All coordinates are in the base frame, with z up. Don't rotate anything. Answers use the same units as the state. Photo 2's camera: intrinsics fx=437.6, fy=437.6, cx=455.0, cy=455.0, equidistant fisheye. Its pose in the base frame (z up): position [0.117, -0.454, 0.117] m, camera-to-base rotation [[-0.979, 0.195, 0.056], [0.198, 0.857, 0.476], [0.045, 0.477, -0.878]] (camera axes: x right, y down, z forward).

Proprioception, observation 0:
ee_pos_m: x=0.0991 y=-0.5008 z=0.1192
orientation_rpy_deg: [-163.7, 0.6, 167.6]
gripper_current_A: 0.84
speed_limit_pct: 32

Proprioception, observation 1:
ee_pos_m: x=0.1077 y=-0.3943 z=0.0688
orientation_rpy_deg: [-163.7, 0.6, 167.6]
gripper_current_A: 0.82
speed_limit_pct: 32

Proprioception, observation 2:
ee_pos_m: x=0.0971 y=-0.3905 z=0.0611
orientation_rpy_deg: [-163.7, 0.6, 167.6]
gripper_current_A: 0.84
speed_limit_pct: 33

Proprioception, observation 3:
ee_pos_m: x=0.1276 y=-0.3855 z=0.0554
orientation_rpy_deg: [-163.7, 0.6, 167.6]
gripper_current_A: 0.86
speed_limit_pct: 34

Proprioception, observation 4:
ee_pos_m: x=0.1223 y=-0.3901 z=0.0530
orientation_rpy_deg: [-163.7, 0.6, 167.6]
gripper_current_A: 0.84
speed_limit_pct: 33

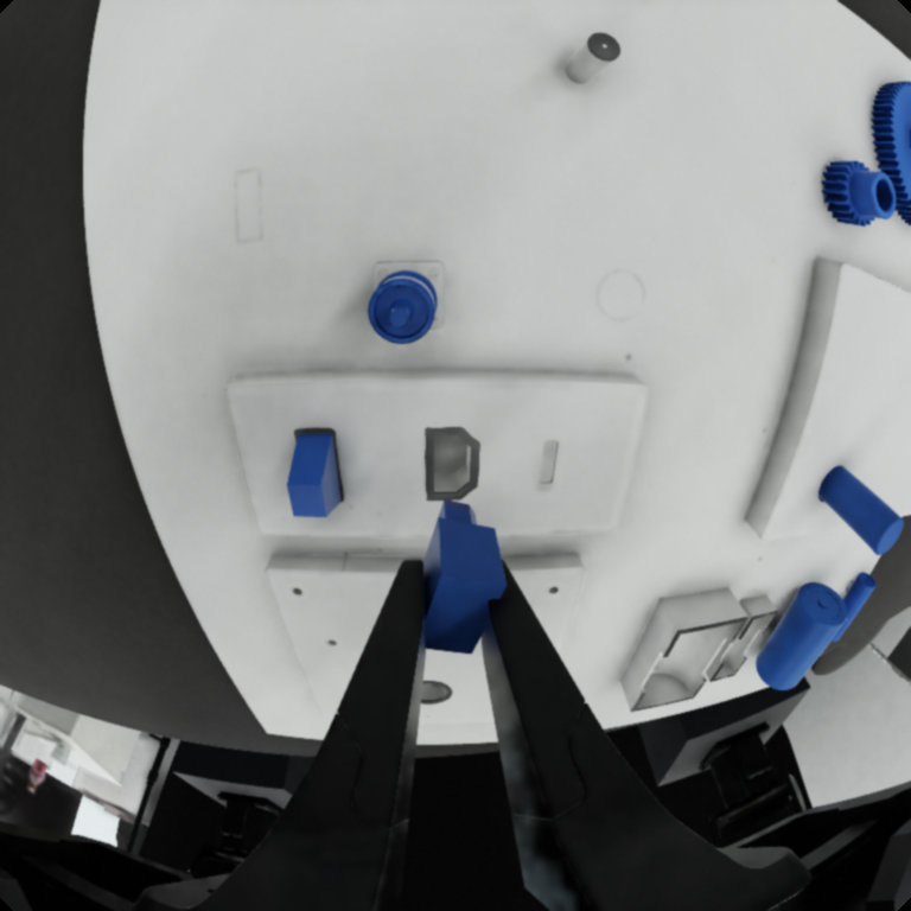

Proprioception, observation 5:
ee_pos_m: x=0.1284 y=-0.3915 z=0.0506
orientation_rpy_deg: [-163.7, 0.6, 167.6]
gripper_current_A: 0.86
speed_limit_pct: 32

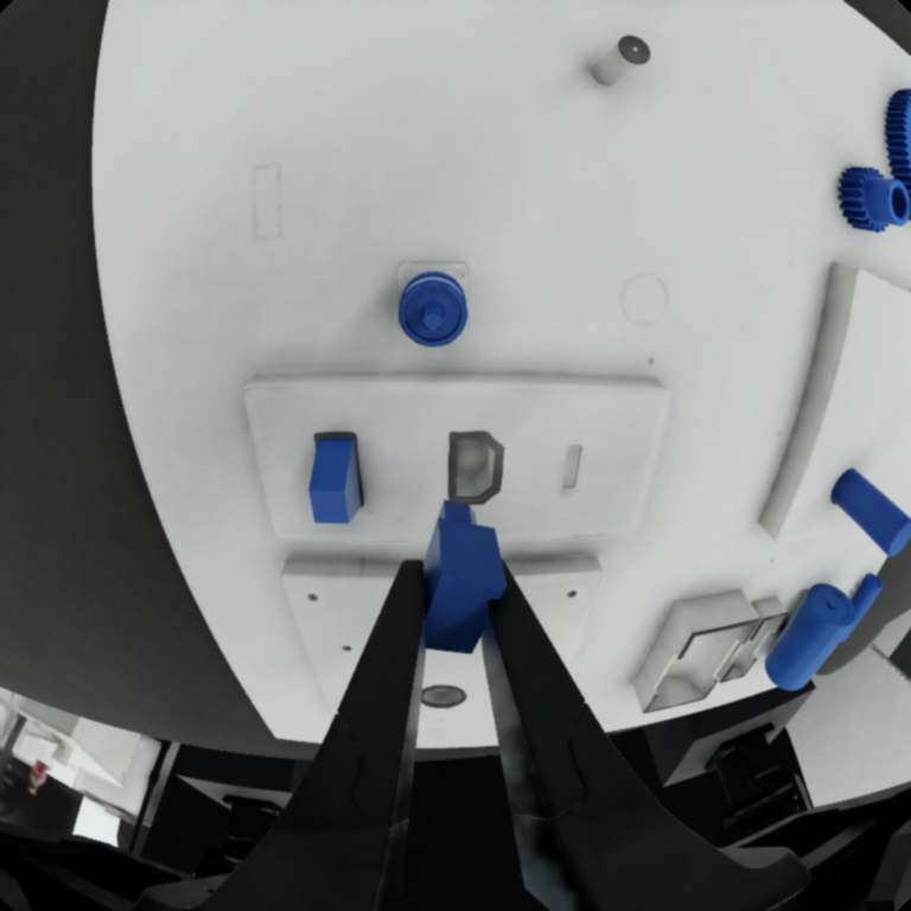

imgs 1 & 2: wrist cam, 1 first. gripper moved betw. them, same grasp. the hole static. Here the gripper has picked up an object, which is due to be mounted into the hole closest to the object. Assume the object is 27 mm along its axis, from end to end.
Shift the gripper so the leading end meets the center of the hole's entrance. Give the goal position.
x=0.1204 y=-0.3934 z=0.0287
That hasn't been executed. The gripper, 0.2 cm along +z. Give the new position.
x=0.1284 y=-0.3915 z=0.0526
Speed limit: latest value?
32%
